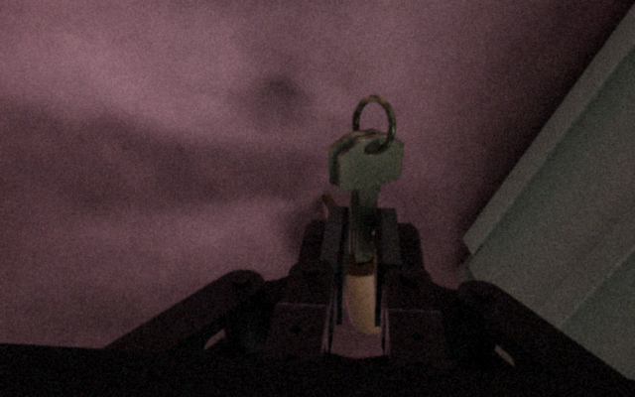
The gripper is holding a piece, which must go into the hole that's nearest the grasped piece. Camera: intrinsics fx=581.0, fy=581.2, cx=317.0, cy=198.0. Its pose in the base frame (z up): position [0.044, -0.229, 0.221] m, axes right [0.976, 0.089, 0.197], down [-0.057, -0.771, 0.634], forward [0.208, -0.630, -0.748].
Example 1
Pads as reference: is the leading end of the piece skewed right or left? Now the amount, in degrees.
Left, 1 deg
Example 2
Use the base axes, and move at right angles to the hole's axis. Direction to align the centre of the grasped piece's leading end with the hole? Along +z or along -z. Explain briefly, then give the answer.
Move right ≈ 0.9 mm, along [0.96, 0.26, 0.13]
Move farther from the camera ≈ 3.4 mm, along [0.12, 0.03, -0.99]
z: 0.9 × 0.13 + 3.4 × -0.99 = -3.2 mm
So: -z
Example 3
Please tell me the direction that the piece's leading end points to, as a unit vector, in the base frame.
[0.15, -0.98, -0.14]
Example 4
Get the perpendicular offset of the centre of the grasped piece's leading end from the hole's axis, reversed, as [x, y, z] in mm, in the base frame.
[1.3, 0.3, -3.2]
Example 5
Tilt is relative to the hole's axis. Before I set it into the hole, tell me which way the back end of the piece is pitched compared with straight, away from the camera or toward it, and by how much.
Toward the camera by 7°
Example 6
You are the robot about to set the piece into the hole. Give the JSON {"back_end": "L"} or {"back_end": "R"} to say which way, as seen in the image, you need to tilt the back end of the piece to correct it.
{"back_end": "L"}
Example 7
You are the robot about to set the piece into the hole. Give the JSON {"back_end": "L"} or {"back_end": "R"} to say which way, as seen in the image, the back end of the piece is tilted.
{"back_end": "R"}
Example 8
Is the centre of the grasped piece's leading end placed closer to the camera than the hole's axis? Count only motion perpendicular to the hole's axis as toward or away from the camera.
Yes
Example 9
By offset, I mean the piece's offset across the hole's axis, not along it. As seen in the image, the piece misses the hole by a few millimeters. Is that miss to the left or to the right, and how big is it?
To the left, 0.9 mm
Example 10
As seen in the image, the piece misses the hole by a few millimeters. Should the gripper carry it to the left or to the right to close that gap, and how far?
To the right, 0.9 mm
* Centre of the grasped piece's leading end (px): (360, 256)
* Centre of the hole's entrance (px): (362, 256)
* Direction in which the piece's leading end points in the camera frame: [0.03, 0.66, 0.75]
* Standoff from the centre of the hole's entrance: 4.2 mm
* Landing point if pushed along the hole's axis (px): (361, 264)
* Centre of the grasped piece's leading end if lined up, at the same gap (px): (361, 249)
